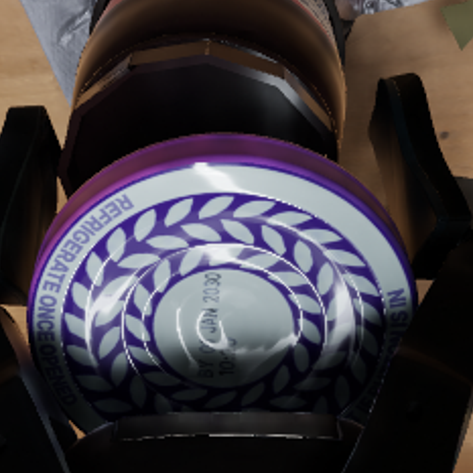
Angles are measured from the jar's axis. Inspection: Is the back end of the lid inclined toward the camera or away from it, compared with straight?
The back end is inclined 7.8° toward the camera.
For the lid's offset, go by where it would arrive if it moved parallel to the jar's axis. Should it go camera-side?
Yes.
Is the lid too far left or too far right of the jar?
right
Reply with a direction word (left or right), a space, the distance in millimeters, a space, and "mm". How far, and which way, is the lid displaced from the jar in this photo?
right 7.1 mm
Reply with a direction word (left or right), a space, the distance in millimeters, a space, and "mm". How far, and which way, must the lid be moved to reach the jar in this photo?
left 7.1 mm
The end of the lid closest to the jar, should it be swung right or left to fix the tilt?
It should be swung right.
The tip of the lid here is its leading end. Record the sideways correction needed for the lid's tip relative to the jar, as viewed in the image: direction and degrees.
Right, 3.1°
